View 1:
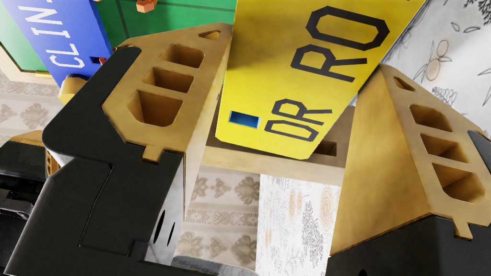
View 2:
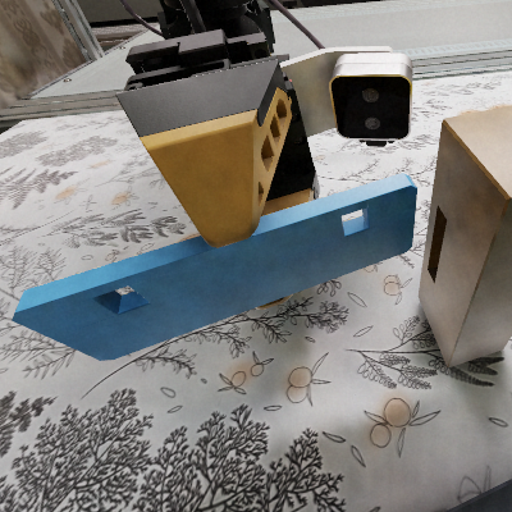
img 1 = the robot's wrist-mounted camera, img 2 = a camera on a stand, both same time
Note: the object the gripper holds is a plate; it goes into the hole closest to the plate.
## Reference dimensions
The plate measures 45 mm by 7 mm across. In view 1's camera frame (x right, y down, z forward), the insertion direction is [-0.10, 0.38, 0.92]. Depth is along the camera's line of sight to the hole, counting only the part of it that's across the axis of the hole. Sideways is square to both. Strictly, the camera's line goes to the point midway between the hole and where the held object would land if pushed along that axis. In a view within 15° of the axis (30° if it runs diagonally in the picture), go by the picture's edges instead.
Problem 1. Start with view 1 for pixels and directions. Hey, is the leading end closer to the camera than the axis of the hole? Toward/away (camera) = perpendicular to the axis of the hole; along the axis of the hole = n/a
Yes

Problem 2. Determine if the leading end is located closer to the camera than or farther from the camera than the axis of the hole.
Closer

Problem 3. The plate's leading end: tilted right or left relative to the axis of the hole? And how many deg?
1° left

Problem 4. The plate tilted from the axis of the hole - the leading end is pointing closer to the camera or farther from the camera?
Closer

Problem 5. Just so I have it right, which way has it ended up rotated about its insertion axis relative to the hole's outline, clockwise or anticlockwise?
Clockwise

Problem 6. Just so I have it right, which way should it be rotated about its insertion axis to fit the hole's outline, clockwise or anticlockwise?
Anticlockwise
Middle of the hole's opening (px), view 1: (292, 142)
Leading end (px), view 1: (261, 144)
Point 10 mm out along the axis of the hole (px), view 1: (297, 134)
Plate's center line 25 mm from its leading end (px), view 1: (272, 118)
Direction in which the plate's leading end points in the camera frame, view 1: [-0.15, 0.45, 0.88]
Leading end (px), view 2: (411, 214)
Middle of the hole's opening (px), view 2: (436, 247)
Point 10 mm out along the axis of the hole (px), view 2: (413, 253)
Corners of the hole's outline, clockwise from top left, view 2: (437, 204), (447, 220), (434, 284), (427, 269)
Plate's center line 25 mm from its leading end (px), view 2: (352, 234)
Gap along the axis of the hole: 9 mm
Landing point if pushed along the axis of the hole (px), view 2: (432, 209)
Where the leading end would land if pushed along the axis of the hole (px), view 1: (259, 150)
